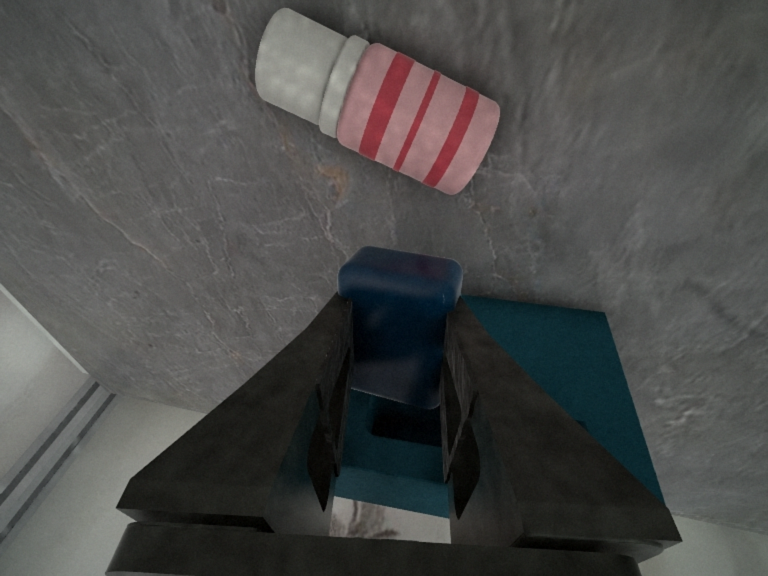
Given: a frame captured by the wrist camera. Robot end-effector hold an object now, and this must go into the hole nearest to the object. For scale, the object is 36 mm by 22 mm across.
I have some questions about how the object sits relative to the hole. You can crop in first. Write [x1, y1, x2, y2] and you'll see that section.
[260, 250, 530, 520]
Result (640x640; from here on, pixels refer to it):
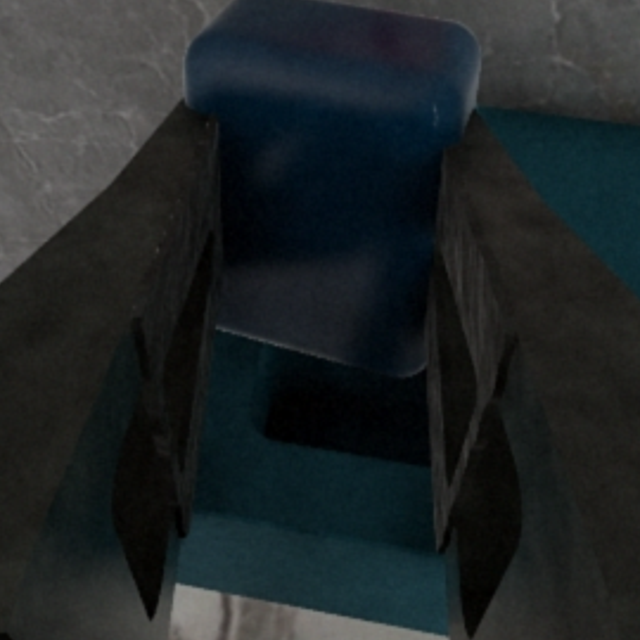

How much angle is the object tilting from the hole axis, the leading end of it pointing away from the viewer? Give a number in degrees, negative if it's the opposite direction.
-14

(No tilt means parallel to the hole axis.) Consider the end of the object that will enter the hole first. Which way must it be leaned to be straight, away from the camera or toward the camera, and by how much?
Away from the camera, 14°

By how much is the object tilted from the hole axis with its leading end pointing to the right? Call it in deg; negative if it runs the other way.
+1

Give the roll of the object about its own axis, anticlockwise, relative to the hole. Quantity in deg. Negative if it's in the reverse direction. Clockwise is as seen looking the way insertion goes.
-9

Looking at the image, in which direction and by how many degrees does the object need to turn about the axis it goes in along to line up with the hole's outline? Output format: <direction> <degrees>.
counterclockwise 9

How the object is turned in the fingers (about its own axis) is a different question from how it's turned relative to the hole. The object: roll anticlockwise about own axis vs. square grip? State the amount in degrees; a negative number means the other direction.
-16

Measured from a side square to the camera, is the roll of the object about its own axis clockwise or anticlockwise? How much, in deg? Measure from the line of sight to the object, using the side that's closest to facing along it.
16 degrees clockwise

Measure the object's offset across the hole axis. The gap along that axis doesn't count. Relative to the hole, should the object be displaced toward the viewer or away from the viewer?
Toward the viewer

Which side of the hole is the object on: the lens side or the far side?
the far side
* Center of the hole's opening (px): x=366, y=387
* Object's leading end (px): x=323, y=314
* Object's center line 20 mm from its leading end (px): x=327, y=212
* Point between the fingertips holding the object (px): x=327, y=126
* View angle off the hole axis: 27 degrees
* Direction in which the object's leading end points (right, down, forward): [-0.01, 0.86, 0.51]

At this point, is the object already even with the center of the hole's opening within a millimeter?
No
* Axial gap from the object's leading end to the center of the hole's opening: 17.3 mm
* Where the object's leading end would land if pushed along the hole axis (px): x=320, y=369
